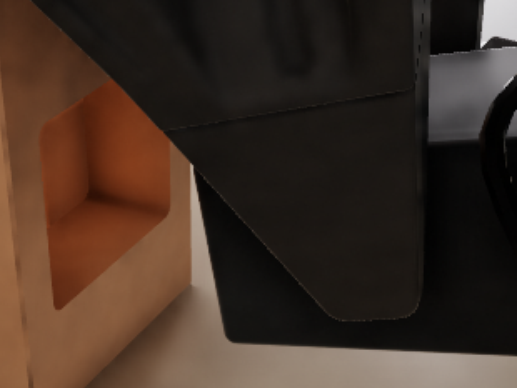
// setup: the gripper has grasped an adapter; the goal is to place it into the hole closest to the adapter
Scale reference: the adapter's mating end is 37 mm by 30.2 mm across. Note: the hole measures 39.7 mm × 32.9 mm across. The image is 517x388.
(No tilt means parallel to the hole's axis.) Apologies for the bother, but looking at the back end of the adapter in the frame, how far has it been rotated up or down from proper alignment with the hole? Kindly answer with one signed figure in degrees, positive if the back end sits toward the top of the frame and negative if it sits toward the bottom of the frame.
+12°

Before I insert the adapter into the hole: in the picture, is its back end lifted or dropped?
Lifted
